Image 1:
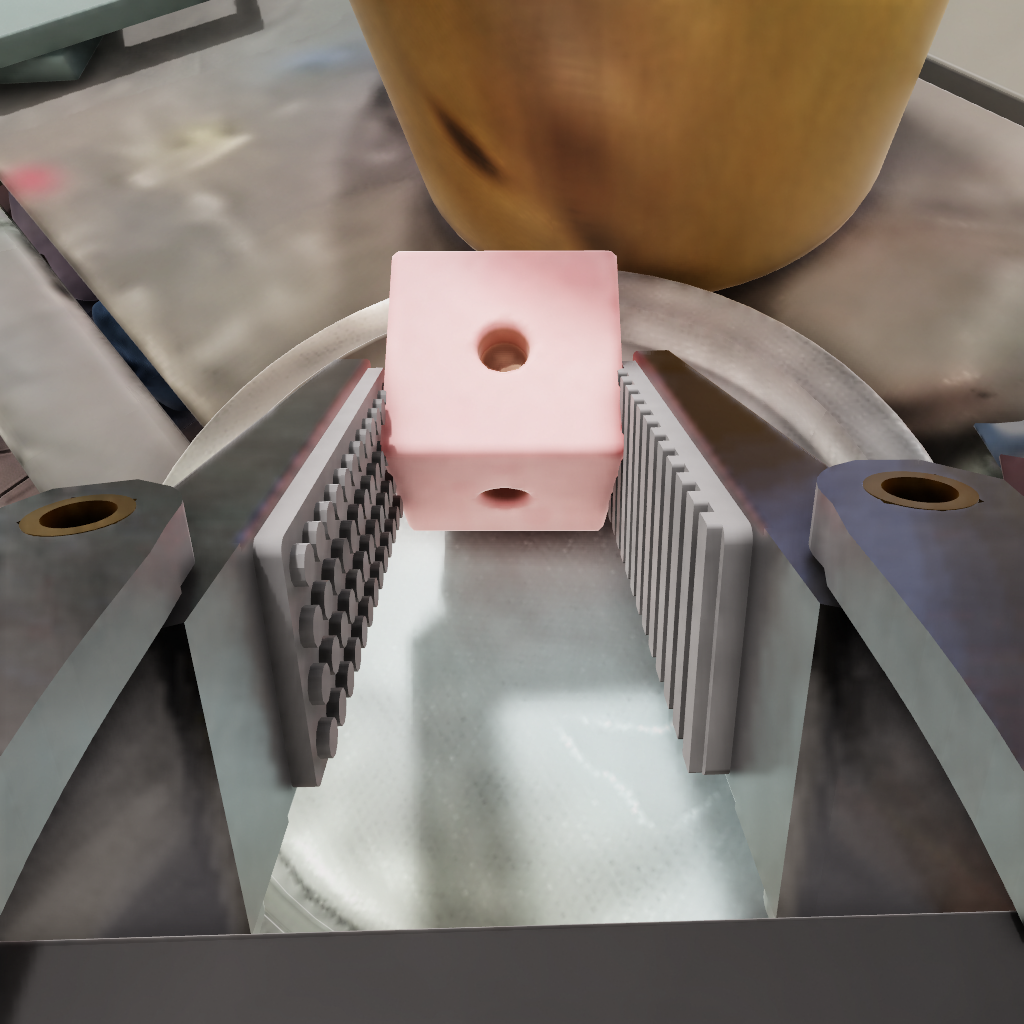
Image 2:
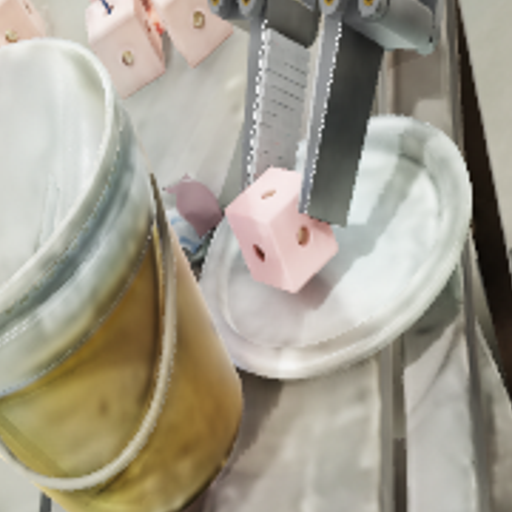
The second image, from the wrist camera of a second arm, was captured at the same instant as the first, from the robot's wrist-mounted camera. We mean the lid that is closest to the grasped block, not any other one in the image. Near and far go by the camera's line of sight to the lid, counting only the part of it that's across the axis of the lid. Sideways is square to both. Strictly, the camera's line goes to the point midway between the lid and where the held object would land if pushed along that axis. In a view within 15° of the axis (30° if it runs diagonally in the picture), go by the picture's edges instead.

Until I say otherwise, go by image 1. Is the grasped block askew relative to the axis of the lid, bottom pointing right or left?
left
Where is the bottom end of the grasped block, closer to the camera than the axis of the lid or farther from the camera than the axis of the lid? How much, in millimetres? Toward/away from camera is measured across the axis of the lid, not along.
farther, 20.6 mm
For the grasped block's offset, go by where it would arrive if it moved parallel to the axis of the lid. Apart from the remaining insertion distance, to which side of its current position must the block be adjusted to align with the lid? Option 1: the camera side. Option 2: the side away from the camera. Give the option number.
1
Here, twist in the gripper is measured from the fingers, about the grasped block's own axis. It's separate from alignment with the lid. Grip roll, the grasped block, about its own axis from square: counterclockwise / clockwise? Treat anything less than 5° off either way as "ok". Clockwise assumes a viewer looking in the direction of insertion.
ok
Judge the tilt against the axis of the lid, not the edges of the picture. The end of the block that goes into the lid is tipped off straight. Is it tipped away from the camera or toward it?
away
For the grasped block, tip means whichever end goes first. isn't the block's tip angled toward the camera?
no
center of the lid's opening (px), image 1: (526, 575)
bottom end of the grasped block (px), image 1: (506, 444)
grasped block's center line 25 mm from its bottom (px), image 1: (504, 363)
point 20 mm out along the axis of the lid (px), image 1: (513, 509)
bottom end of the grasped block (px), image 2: (295, 266)
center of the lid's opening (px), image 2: (324, 237)
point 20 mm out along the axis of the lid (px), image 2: (305, 195)
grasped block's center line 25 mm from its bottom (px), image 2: (272, 204)
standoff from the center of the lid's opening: 5.4 mm
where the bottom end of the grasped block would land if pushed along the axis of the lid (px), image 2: (301, 276)
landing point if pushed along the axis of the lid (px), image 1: (509, 463)
